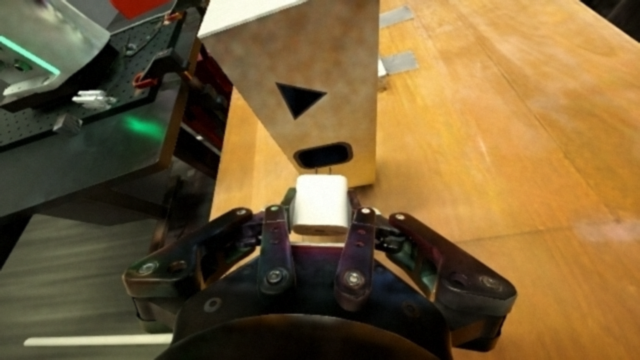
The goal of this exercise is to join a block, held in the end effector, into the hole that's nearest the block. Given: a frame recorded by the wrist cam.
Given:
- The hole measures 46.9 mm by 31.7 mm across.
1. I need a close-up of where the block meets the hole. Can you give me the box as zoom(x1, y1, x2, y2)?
zoom(230, 90, 410, 270)
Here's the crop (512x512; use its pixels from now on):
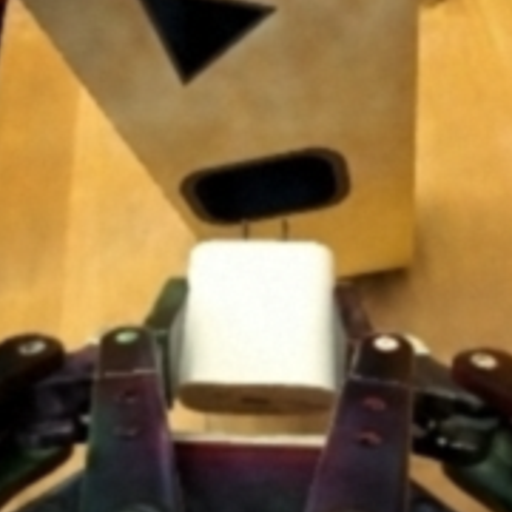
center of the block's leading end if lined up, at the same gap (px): [270, 231]
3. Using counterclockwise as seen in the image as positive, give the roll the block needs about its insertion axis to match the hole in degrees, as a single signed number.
10.1
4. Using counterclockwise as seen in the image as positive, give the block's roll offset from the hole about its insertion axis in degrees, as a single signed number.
-10.1
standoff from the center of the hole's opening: 15.8 mm
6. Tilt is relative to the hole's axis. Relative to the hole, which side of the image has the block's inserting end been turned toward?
Right
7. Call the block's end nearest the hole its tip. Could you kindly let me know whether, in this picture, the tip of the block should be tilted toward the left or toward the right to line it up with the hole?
The tip should be tilted toward the left.
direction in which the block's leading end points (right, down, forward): [0.05, -0.85, 0.53]
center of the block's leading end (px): [265, 222]
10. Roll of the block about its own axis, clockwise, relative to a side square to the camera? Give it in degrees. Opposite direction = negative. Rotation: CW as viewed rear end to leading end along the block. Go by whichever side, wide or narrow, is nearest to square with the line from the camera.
-4.7
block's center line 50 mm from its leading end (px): [257, 373]
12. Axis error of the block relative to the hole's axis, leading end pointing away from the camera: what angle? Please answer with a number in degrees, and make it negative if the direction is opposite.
6.1
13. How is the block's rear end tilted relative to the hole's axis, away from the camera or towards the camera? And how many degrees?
towards, 6.1 degrees
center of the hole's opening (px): [266, 190]
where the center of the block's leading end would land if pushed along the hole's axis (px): [261, 180]
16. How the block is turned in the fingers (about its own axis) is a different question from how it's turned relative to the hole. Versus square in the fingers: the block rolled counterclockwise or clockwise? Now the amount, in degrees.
counterclockwise, 3.2 degrees
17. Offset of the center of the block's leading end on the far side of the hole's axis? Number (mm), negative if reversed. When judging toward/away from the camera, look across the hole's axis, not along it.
-6.4
